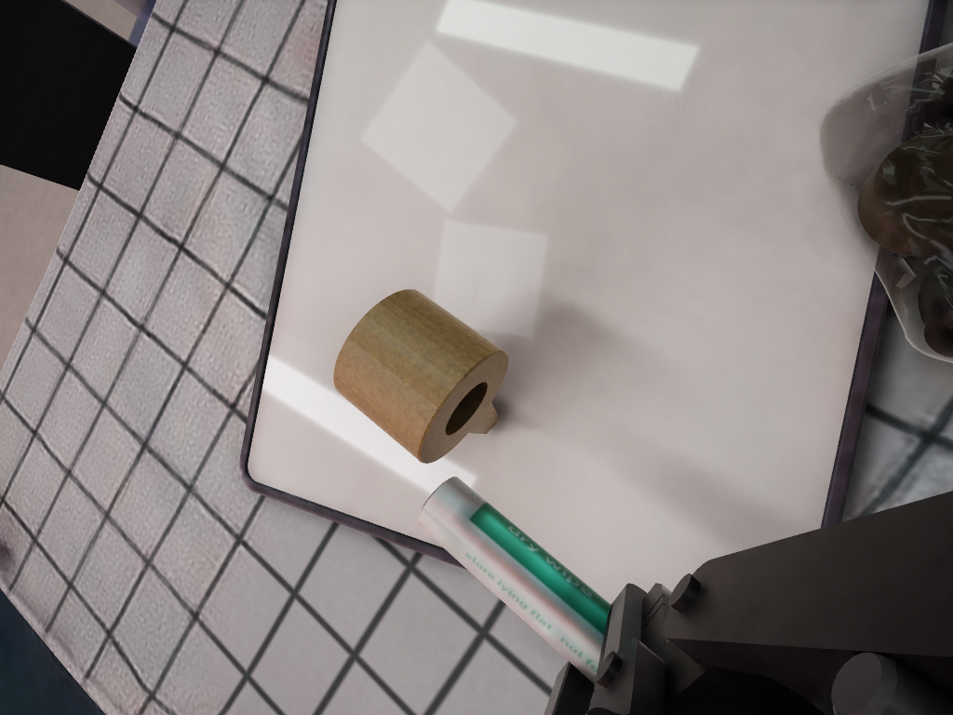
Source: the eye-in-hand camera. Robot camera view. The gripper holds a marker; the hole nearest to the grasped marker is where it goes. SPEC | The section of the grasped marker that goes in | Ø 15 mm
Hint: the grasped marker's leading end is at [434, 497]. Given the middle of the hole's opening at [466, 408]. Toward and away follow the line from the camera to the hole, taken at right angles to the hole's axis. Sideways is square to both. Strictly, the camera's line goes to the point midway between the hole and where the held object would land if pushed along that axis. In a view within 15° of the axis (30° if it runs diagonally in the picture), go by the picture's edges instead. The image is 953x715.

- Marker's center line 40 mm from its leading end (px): [566, 611]
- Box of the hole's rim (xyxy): [445, 382, 487, 435]
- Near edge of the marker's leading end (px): [428, 495]
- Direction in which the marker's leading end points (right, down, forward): [-0.77, -0.56, 0.31]
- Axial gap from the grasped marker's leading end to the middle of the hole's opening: 11.7 mm
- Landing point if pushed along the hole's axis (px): [401, 468]
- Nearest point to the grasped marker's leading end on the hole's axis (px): [498, 433]
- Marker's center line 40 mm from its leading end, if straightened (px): [566, 611]
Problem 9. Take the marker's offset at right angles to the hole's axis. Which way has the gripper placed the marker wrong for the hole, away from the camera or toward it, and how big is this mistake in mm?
Toward the camera, 13.1 mm.
